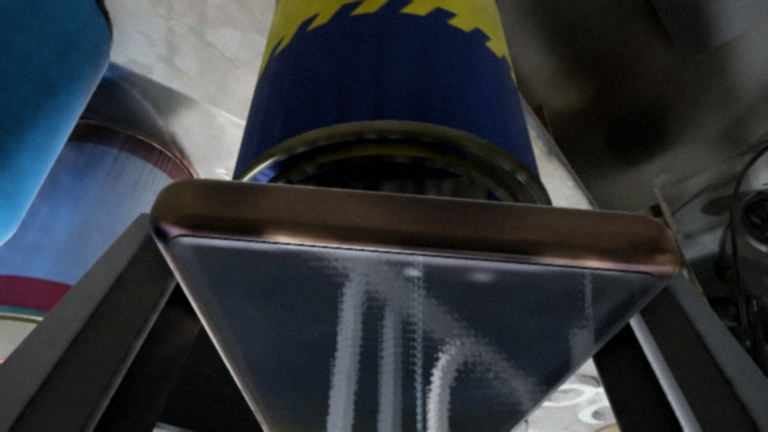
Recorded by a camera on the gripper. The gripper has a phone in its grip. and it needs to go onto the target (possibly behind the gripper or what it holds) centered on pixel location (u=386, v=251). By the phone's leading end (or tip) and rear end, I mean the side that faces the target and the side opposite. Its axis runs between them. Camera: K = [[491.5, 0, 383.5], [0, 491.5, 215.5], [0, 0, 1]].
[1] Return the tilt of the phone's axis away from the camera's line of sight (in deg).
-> 71 degrees
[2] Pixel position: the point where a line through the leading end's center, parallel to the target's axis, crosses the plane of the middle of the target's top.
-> [387, 248]
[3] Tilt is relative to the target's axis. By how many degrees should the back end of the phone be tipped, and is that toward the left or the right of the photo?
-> 3°, toward the right.
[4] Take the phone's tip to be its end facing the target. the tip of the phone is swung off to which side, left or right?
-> right
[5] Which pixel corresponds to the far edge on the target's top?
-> [386, 322]
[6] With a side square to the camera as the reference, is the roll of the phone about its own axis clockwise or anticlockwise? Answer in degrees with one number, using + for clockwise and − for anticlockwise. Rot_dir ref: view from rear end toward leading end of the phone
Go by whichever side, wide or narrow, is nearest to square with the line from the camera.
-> 2
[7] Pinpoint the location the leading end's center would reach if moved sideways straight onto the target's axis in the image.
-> [385, 377]
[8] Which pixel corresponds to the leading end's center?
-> [387, 375]
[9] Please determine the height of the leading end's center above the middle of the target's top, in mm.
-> 43 mm
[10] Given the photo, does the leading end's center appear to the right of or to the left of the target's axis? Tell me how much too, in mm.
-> 0 mm
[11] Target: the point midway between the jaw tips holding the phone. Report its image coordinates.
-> [402, 236]
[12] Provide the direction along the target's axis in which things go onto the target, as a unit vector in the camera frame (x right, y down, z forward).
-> [0.00, -0.80, 0.61]
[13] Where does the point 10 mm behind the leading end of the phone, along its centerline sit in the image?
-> [385, 412]
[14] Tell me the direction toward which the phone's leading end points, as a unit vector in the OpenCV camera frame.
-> [0.06, -0.80, 0.60]
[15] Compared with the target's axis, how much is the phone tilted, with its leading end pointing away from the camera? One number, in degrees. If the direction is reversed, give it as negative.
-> 0
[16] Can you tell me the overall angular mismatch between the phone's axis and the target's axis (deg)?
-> 3 degrees
